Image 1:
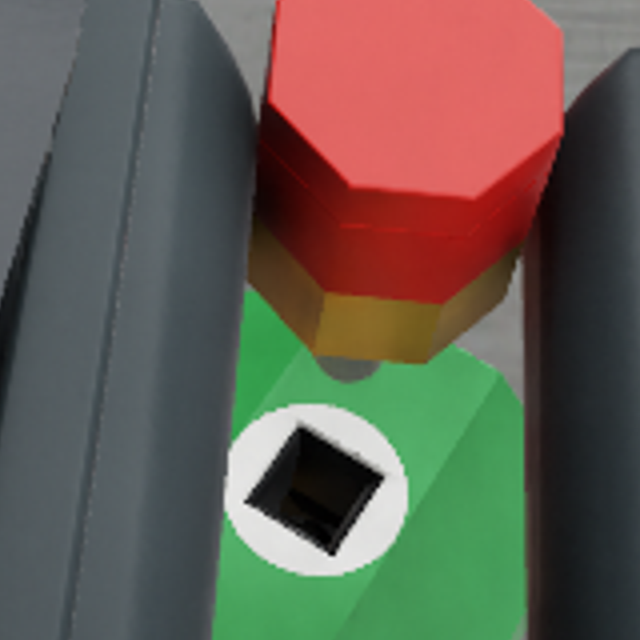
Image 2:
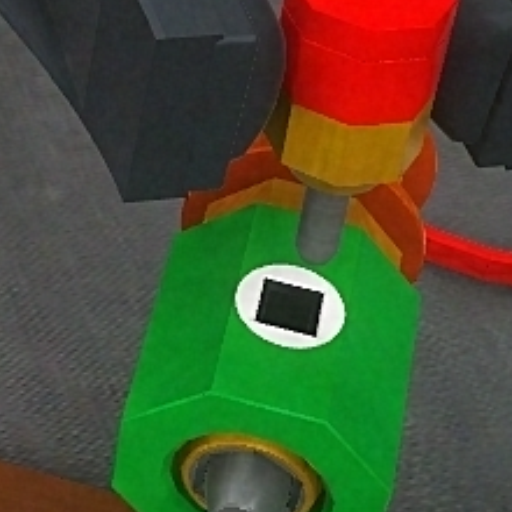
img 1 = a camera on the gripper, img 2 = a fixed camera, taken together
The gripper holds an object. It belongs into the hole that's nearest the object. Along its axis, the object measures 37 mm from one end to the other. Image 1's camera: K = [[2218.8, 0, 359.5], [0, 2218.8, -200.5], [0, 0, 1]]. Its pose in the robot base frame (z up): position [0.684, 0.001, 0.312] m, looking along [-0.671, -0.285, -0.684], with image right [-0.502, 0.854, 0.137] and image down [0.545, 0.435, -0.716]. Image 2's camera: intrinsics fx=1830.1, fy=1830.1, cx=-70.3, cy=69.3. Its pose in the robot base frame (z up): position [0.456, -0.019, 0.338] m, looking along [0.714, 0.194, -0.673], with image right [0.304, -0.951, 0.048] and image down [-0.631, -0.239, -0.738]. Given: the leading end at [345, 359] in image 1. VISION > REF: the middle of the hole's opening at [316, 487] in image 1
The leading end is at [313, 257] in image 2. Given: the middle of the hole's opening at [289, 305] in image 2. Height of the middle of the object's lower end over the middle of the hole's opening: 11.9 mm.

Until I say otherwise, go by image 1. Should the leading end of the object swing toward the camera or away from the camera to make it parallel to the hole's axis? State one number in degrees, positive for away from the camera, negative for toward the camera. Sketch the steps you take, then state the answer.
Leading end at [345, 359]
30 mm back along its center line: [401, 129]
If it were straight, that would be at [414, 77]
The difference has a component of 50.9 px toward the camera
At about 13.59 px/mm, that's 50.9 / 13.59 = 3.7 mm
Its top leans asin(3.7 / 30) = 7° that way, so its leading end points away from the camera
Answer: -7
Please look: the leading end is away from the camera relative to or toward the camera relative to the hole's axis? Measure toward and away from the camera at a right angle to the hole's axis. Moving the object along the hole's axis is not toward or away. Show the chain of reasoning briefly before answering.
Image 1: leading end at [345, 359], hole at [316, 487]
Image 2: leading end at [313, 257], hole at [289, 305]
Let g be the gap along the axis, d the offset away from image 1's camera, and s the offset to the right in image 1
s ≈ -0.1 mm
In image 1 it looks 8.4 mm out along the axis: 0.5 g + 0.87 d = 8.4
In image 2 it looks 6.0 mm out along the axis: 0.67 g - 0.69 d - 0.26 s = 6.0
Solving: g = 11.8 mm, d = 2.8 mm
Answer: Away
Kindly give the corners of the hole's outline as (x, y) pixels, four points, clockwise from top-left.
[300, 427], [380, 476], [332, 550], [250, 499]
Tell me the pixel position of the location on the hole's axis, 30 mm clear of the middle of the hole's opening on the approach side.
[377, 237]
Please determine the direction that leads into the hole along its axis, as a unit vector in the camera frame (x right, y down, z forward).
[-0.14, 0.72, 0.68]
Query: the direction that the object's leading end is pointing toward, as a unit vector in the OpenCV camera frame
[-0.11, 0.63, 0.77]
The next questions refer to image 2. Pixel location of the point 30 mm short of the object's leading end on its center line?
[361, 40]
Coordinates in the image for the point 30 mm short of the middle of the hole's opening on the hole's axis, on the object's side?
[339, 125]
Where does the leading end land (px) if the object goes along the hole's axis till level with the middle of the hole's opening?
[294, 324]
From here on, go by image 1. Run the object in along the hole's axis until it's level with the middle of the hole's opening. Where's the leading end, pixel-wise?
[323, 451]
